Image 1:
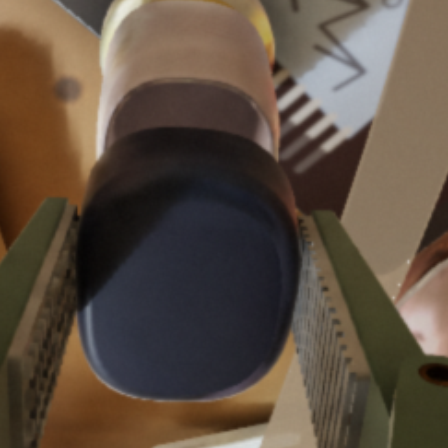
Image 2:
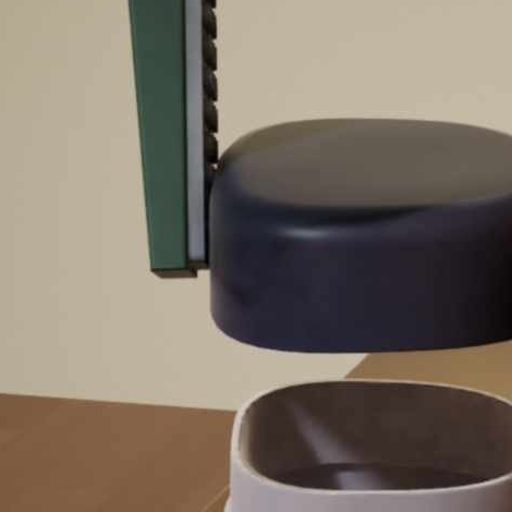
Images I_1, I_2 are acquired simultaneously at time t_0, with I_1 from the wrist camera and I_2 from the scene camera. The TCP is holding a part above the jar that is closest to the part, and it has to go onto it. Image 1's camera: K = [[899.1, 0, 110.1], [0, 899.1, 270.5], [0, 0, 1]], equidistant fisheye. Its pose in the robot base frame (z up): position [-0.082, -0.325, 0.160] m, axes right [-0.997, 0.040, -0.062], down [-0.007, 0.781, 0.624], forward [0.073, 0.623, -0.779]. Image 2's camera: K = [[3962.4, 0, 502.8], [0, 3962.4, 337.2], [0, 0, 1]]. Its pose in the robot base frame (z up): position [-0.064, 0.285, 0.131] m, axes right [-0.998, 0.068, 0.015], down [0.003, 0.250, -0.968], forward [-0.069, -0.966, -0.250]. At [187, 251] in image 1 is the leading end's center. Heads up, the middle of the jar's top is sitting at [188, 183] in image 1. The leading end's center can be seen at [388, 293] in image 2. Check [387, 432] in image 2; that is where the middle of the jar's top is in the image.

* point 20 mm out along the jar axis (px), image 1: [188, 236]
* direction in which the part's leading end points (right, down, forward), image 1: [0.07, -0.63, 0.77]
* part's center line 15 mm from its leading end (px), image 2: [388, 179]
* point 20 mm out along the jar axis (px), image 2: [388, 284]
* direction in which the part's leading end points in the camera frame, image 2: [-0.01, 0.97, 0.26]
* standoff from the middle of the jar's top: 19.8 mm
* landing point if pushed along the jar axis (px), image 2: [387, 441]
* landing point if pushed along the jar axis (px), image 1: [186, 199]
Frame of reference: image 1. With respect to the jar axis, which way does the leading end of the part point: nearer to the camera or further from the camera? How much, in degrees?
0 degrees
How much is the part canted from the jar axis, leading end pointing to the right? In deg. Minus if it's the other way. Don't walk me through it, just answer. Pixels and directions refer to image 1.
0
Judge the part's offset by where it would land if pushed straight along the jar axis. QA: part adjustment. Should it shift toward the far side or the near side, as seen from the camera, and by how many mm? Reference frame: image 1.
Near side, 4.2 mm
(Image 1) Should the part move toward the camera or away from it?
toward
